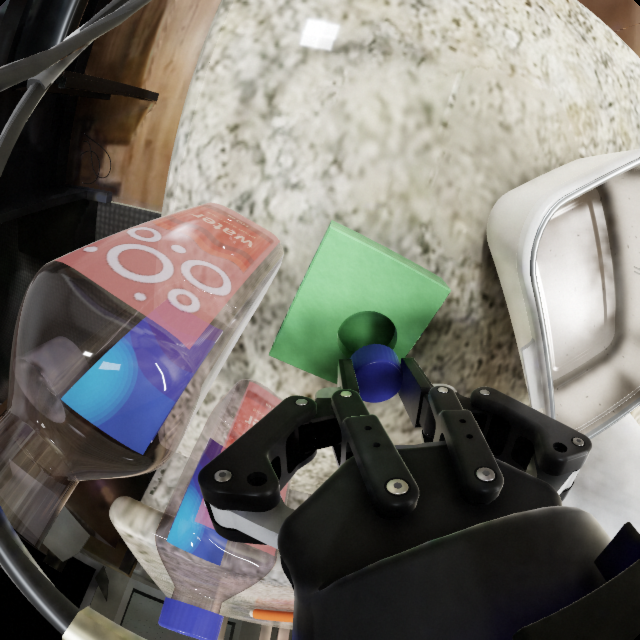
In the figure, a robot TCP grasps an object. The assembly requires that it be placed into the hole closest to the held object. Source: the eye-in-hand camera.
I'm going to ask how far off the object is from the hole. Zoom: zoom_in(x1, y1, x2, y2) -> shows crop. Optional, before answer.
zoom_in(270, 280, 420, 430)
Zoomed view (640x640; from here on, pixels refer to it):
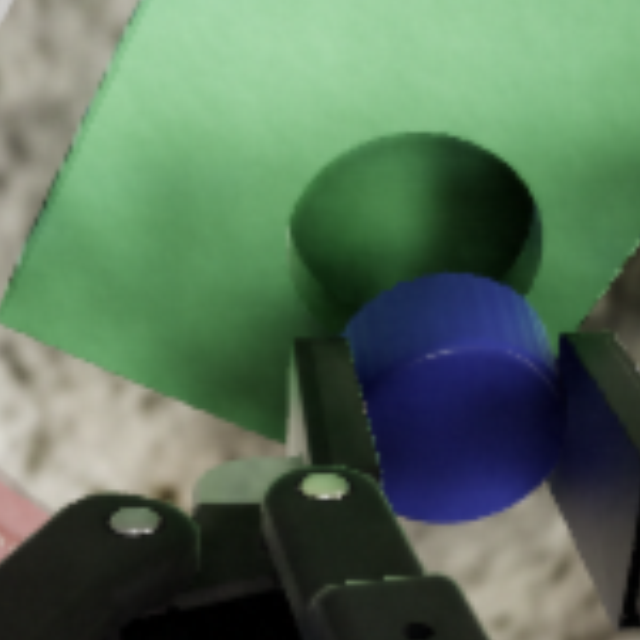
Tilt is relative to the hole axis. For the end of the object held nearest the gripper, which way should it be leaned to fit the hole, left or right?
left
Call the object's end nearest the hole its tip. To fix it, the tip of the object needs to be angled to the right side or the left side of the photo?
It needs to be angled to the right side.
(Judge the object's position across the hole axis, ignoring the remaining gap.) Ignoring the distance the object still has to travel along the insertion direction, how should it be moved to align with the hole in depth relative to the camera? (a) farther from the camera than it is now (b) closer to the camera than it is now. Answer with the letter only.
b
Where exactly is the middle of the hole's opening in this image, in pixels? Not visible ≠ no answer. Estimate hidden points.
(414, 249)
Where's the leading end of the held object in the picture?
(441, 369)
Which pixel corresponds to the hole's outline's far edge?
(426, 355)
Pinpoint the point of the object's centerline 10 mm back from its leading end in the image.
(451, 411)
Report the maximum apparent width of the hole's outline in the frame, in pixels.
258
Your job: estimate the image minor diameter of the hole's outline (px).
222
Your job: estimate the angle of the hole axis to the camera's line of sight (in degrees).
30.7
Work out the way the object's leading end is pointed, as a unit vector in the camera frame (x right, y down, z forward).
[0.01, -0.43, 0.90]
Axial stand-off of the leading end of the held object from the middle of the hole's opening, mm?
3.4 mm
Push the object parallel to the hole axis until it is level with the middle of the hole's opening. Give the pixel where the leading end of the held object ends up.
(439, 355)
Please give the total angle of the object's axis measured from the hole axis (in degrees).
4.5
